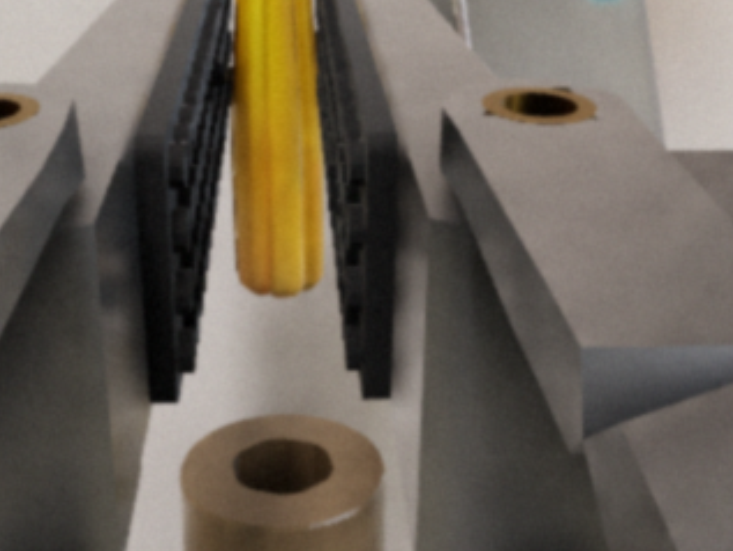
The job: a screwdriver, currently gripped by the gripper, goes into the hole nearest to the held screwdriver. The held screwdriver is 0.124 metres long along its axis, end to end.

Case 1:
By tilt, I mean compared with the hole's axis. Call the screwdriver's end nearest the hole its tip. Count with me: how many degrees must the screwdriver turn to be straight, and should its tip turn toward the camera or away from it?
5 degrees, toward the camera.
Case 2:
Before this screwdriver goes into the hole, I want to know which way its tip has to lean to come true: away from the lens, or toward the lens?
Toward the lens
